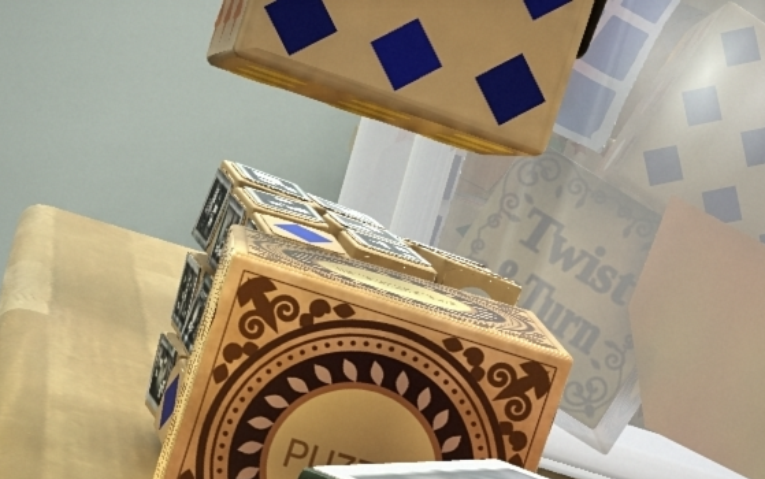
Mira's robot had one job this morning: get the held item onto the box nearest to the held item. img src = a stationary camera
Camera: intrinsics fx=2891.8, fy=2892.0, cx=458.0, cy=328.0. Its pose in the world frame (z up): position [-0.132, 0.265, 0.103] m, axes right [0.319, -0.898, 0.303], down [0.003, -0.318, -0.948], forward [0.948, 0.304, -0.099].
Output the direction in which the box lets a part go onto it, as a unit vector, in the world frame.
[0.00, 0.00, -1.00]

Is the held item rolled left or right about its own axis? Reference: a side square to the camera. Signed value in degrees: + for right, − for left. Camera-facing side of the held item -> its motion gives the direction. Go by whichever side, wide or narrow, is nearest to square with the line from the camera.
8

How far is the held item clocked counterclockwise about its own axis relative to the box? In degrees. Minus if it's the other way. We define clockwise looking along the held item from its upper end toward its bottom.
4

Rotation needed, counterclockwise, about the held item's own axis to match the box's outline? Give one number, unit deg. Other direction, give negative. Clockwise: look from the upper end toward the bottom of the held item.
-4

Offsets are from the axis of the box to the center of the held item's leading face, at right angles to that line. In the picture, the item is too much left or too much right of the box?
Too much left

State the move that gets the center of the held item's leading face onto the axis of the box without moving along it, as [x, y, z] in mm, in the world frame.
[-10.7, -18.5, 0.0]

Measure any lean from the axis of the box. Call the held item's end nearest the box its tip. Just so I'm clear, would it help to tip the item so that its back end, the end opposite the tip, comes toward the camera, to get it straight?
Yes

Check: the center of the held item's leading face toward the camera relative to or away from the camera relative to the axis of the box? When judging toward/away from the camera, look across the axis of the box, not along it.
Away

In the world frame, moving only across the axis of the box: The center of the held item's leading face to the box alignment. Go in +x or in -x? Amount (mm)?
-x, 10.7 mm
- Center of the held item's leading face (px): [365, 110]
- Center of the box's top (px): [394, 283]
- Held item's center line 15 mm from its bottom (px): [391, 29]
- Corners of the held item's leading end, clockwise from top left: [201, 64], [230, 56], [544, 160], [485, 158]
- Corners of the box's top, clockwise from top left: [229, 217], [536, 311], [577, 357], [232, 251]
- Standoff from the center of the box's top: 26.2 mm
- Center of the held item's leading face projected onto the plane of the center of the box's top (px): [321, 252]
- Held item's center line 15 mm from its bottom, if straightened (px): [391, 28]
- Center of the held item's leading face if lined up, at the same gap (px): [440, 137]
